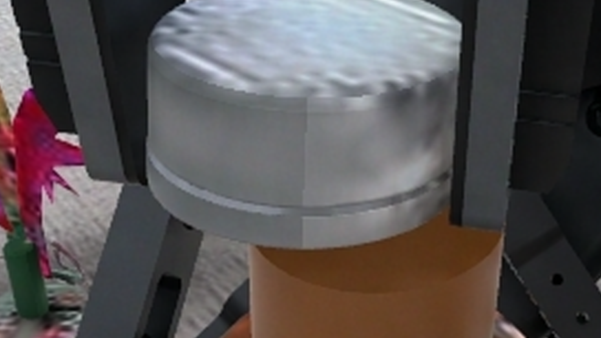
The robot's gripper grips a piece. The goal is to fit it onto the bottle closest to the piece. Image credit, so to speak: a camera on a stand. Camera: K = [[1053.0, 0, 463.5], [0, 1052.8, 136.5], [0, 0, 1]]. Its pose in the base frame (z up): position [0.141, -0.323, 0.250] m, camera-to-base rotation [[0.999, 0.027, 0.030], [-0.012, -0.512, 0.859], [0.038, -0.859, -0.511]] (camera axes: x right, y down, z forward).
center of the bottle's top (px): [377, 211]
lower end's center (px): [309, 165]
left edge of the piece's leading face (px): [149, 164]
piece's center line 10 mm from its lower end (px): [309, 96]
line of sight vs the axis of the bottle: 55.1°
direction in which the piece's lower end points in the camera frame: [-0.07, 0.89, 0.45]
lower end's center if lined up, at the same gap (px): [377, 174]
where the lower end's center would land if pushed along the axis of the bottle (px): [311, 202]

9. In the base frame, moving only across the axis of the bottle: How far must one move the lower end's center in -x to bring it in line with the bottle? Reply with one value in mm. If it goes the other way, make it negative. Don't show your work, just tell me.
-8.9

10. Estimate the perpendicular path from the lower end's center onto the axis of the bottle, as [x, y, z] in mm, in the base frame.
[8.9, -1.7, 0.0]

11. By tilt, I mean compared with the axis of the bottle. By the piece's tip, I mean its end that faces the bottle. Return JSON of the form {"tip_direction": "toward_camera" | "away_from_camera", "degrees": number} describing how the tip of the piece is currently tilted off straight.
{"tip_direction": "toward_camera", "degrees": 4.0}

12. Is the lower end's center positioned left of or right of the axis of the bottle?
left

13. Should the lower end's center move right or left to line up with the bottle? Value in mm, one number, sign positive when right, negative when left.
8.7

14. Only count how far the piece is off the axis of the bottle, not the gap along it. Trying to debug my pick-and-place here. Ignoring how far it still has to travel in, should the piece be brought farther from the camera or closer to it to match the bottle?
Closer

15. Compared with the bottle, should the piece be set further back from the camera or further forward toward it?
Further forward

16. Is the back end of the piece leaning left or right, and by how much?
Right, 2.1°

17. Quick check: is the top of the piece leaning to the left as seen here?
No.

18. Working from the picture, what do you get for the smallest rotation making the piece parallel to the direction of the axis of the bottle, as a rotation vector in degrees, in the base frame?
[4, -2, 0]

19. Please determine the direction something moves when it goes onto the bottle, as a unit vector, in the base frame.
[0.00, 0.00, -1.00]
